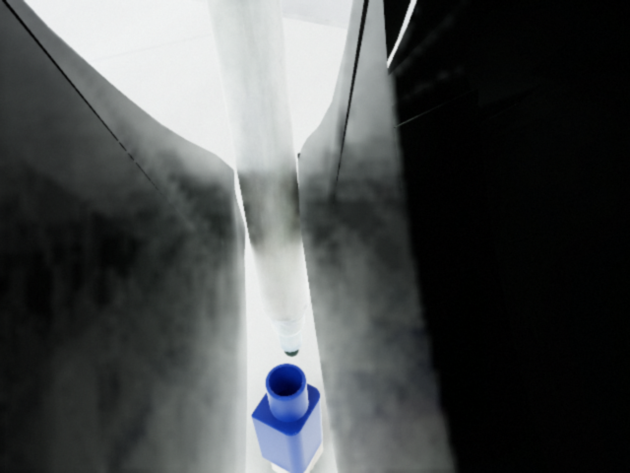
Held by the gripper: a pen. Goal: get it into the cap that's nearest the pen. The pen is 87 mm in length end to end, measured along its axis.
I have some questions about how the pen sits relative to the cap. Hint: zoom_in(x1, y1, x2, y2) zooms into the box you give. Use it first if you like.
zoom_in(200, 220, 400, 420)
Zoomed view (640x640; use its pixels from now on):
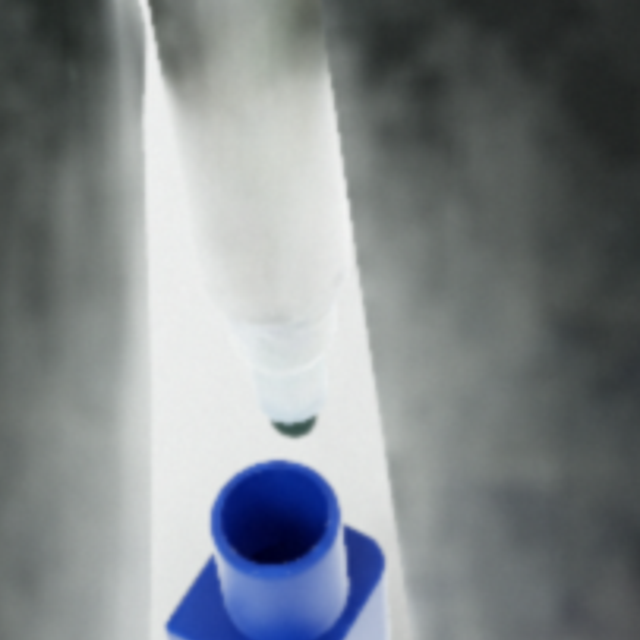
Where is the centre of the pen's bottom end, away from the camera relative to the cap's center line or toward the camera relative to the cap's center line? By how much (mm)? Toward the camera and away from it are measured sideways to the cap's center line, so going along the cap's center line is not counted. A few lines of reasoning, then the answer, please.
Lower end at (296, 427), cap at (274, 515)
Gap along the axis ≈ 7.5 mm
Pushed straight in, it lands at (303, 488)
Its miss has a component of 22.5 px away from the camera
Scale that way ≈ 12.84 px/mm
Offset = 22.5 / 12.84 = 1.8 mm
Answer: Away, 1.8 mm
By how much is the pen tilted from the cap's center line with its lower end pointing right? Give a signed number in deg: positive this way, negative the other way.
0
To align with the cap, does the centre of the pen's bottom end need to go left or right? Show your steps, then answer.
Lower end at (296, 427), cap at (274, 515)
Gap along the axis ≈ 7.5 mm
Pushed straight in, it lands at (303, 488)
Its miss has a component of 32.7 px right
Scale that way ≈ 14.6 px/mm
Offset = 32.7 / 14.6 = 2.2 mm
Answer: Left
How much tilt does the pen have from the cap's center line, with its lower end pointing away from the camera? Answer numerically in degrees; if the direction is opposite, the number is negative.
-5
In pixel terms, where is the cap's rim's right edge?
(328, 506)
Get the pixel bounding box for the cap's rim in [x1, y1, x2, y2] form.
[221, 468, 328, 564]
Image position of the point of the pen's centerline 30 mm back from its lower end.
(250, 94)
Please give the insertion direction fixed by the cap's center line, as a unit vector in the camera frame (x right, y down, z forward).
[0.04, 0.70, 0.72]
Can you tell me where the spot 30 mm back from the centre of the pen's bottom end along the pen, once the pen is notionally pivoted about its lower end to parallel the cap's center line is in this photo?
(258, 125)
